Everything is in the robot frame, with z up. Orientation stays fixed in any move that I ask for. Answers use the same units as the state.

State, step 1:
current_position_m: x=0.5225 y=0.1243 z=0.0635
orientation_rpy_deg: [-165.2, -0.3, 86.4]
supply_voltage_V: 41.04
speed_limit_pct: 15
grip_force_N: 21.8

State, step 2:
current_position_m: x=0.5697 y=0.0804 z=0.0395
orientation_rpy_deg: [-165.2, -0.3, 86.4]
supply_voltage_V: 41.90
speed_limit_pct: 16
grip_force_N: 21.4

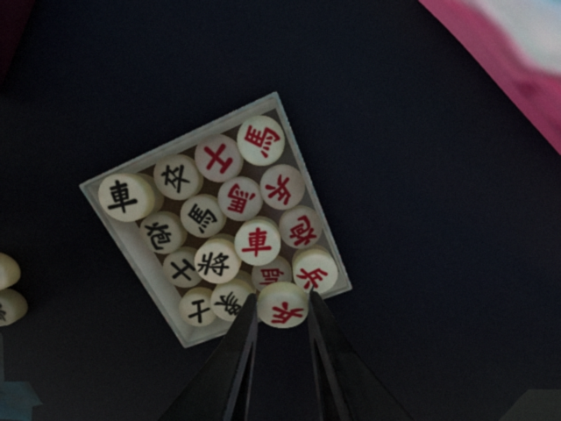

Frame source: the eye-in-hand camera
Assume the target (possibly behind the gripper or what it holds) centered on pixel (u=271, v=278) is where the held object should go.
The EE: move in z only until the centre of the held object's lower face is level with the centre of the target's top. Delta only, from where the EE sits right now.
x=0.0000 y=0.0000 z=-0.0184

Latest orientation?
[-165.2, -0.3, 86.4]
